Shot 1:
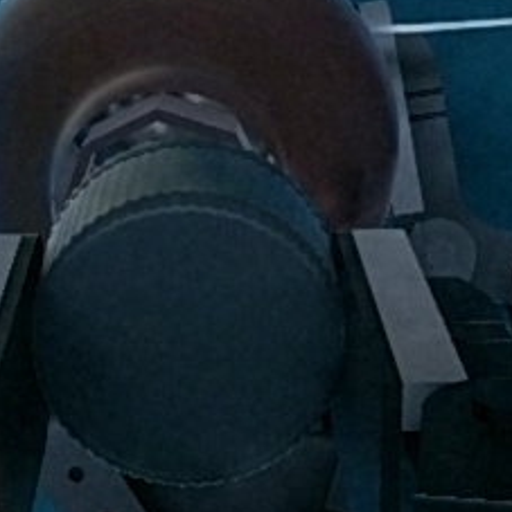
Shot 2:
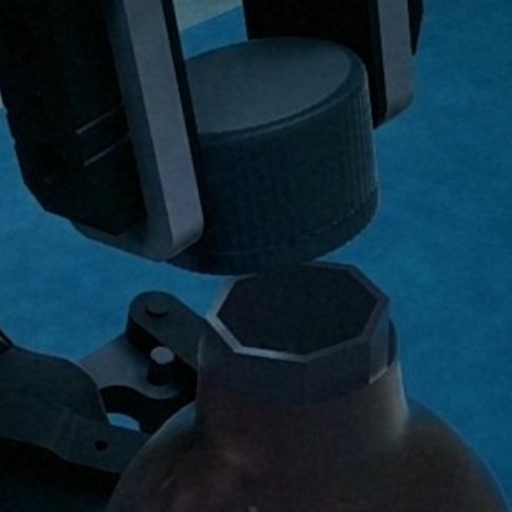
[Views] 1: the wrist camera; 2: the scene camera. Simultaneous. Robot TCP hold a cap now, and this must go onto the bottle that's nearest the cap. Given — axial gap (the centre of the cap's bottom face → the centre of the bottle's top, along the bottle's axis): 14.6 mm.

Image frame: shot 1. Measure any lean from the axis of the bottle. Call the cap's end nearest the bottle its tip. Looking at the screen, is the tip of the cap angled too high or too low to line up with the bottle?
Too high

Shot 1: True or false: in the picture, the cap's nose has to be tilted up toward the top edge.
False

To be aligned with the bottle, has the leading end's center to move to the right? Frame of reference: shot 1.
No

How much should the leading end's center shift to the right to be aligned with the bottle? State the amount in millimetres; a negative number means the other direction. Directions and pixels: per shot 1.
-3

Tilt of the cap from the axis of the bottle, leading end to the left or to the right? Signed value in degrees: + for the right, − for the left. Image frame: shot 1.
0

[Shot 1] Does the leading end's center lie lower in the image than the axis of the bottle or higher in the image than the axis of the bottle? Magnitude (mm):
3 mm lower

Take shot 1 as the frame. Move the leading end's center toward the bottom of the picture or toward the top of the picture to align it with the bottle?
Up
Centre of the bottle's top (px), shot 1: x=166, y=215
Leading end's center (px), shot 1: x=188, y=273
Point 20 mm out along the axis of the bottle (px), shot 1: x=162, y=255
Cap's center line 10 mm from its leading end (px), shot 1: x=188, y=310
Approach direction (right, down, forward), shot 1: [0.03, -0.10, 0.99]
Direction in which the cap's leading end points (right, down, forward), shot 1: [0.02, -0.22, 0.97]
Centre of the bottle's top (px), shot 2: x=295, y=308
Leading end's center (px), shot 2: x=261, y=217
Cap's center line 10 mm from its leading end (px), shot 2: x=251, y=148
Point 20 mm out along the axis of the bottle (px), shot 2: x=292, y=181
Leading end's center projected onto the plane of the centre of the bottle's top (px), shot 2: x=265, y=308
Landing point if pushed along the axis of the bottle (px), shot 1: x=190, y=242

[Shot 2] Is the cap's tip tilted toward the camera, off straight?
Yes.

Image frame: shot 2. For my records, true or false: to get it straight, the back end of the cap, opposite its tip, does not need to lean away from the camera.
True
